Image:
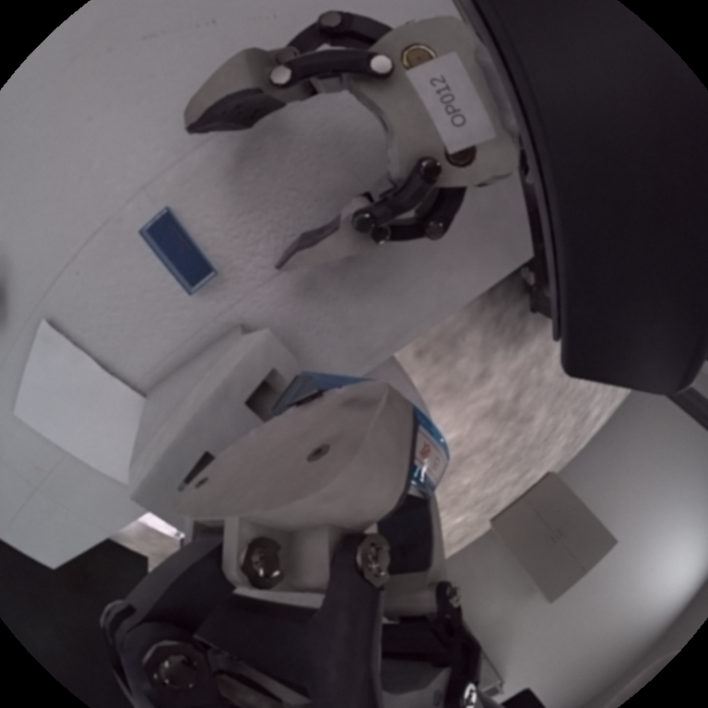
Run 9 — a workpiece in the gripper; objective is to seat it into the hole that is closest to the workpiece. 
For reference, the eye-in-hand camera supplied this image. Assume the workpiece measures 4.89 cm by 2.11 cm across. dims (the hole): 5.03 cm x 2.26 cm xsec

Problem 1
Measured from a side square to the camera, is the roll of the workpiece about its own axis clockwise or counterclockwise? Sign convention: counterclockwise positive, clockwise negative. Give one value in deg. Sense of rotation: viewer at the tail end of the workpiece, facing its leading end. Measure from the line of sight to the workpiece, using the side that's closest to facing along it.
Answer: -20
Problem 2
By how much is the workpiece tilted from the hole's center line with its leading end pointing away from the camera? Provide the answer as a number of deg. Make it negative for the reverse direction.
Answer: +4
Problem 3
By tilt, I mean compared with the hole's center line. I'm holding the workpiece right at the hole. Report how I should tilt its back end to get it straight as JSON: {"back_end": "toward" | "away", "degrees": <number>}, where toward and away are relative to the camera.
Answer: {"back_end": "away", "degrees": 4}
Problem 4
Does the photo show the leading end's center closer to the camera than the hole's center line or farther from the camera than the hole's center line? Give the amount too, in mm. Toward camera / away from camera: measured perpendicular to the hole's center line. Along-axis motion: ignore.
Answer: 0 mm
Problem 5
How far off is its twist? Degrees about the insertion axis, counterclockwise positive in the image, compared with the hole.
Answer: +4
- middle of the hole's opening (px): (293, 418)
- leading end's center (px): (322, 424)
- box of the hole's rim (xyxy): [243, 366, 335, 464]
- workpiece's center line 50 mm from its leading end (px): (410, 447)
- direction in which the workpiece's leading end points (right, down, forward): [-0.60, 0.04, 0.80]
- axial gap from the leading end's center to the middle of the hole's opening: 25 mm
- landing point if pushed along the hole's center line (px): (293, 417)
